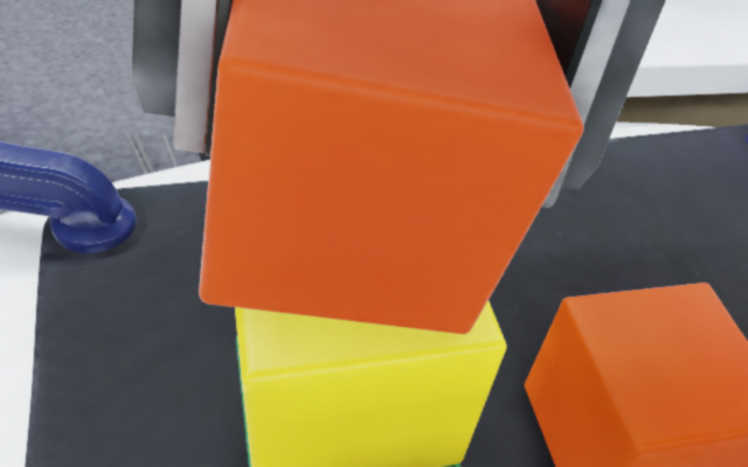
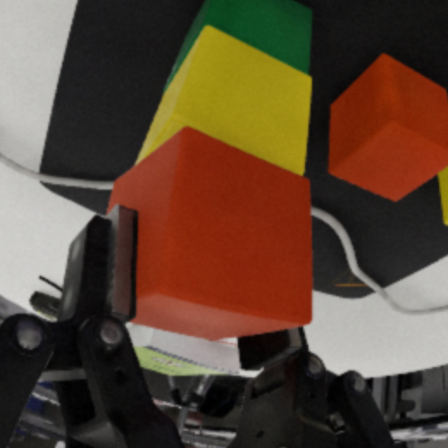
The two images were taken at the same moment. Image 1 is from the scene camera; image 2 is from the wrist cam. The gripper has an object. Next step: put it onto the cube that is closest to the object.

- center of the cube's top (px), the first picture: [355, 261]
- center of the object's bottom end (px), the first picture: [339, 224]
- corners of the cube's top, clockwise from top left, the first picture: [223, 188], [438, 171], [511, 346], [241, 383]
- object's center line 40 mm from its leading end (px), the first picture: [387, 56]
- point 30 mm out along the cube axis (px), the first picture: [366, 145]
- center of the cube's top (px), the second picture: [209, 181]
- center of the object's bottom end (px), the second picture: [208, 181]
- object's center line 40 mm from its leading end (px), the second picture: [195, 292]
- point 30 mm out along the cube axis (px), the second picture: [189, 254]
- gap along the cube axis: 4.5 mm
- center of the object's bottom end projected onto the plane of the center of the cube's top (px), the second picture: [211, 170]
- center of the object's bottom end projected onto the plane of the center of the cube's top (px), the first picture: [338, 239]
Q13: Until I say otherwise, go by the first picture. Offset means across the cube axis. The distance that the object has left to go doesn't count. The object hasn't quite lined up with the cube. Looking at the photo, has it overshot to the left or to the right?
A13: It has overshot to the left.
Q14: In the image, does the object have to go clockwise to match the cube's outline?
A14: No.
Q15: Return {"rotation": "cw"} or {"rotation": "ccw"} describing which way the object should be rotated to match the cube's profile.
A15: {"rotation": "ccw"}
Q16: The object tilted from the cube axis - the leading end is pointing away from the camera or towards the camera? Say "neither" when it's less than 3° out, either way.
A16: neither
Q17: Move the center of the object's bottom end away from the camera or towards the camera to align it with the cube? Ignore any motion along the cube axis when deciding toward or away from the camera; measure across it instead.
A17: towards
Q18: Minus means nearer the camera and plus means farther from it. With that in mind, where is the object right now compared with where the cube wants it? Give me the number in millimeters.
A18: +5.6 mm
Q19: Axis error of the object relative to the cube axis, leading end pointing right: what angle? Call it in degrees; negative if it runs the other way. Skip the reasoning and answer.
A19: -9
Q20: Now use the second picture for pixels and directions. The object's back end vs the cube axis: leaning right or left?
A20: right
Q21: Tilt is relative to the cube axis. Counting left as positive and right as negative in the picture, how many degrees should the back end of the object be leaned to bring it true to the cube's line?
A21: 8°
